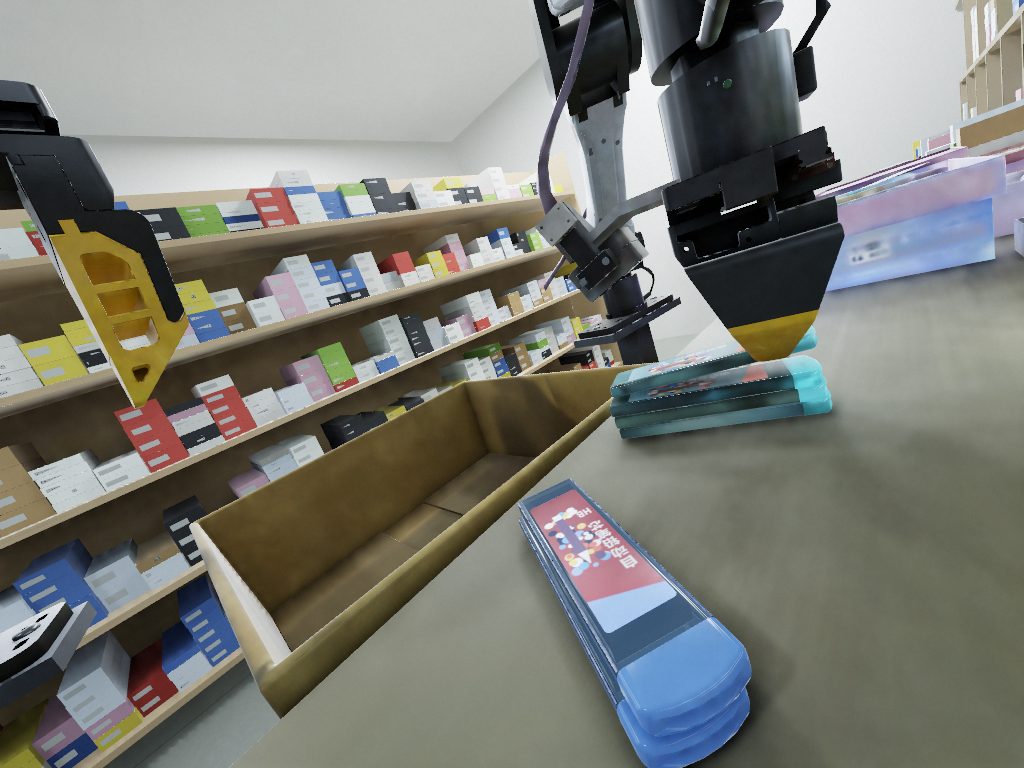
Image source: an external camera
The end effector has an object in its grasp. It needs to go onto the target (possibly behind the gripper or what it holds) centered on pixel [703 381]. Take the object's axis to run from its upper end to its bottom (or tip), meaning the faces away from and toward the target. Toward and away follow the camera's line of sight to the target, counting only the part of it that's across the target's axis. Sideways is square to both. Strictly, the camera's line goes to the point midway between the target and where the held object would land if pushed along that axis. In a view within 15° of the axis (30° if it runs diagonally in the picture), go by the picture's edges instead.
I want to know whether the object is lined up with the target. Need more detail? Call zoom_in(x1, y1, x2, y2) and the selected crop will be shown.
zoom_in(540, 220, 950, 630)
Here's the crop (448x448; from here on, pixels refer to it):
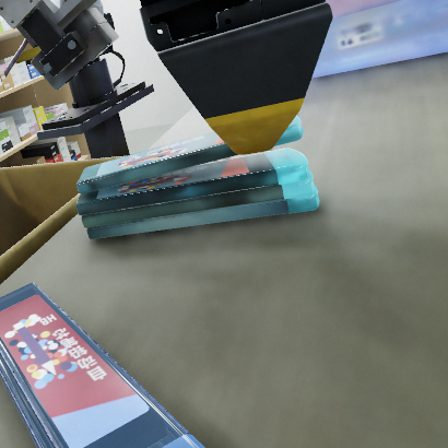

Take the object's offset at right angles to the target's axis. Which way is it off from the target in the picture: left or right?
Right

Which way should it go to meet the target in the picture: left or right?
Left

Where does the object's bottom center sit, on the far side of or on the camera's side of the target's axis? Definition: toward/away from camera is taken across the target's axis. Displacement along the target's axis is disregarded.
far side

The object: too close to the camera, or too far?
Too far

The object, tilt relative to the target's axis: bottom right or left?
right

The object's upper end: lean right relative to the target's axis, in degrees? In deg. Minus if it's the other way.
-4.6

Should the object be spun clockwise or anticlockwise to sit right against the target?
anticlockwise

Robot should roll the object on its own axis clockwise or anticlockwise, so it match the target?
anticlockwise

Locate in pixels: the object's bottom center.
[180, 161]

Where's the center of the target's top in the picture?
[178, 176]

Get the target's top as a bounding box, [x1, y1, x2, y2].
[75, 148, 306, 202]

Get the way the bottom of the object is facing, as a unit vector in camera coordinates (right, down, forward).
[0.40, 0.90, 0.19]

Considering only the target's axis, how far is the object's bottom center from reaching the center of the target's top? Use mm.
5.7 mm

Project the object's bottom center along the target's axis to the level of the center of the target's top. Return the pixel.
[182, 171]
